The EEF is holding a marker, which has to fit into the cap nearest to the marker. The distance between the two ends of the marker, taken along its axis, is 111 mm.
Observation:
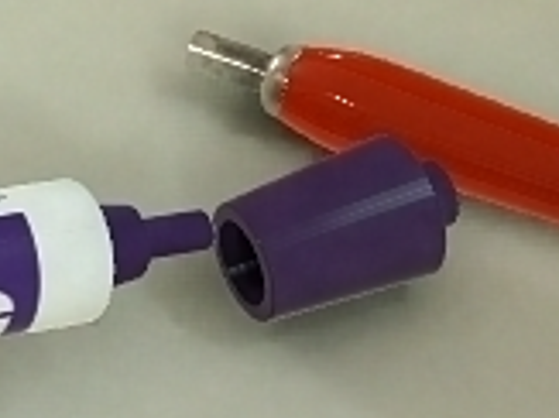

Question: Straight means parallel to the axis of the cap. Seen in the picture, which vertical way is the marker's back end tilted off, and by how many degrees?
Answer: Up, 8°

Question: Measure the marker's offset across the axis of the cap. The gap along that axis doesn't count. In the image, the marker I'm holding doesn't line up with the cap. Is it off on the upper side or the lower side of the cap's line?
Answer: upper

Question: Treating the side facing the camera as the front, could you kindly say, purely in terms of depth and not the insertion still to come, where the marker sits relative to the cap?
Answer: In front of it

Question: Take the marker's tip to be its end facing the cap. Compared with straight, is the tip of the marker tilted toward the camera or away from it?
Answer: The tip is tilted 11° away from the camera.

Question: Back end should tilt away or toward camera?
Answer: away

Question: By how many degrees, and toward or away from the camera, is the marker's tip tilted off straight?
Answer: 11 degrees, away from the camera.
